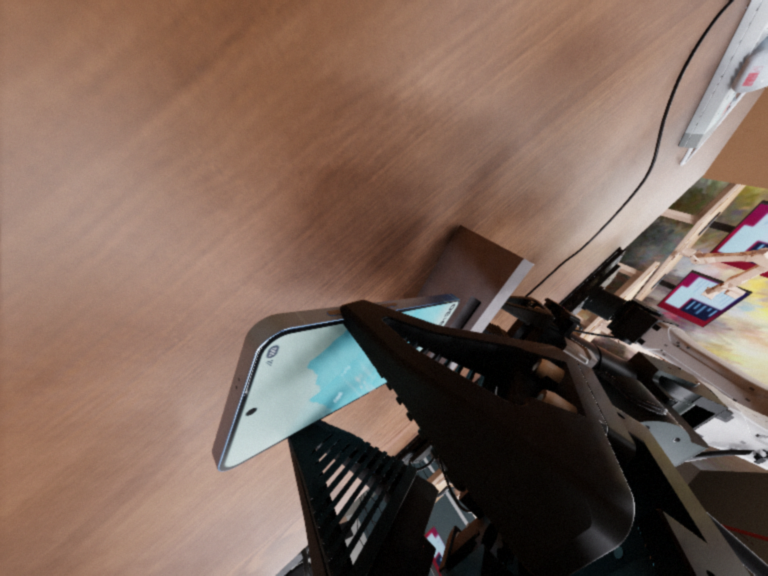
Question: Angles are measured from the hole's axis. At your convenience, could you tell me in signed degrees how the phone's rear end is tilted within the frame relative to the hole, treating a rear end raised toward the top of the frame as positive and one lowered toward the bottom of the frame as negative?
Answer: -8°

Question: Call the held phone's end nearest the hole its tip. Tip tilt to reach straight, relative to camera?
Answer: 7° toward the camera.

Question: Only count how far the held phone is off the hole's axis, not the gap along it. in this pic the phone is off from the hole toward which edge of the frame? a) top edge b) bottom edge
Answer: a

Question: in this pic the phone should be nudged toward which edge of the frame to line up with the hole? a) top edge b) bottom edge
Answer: b
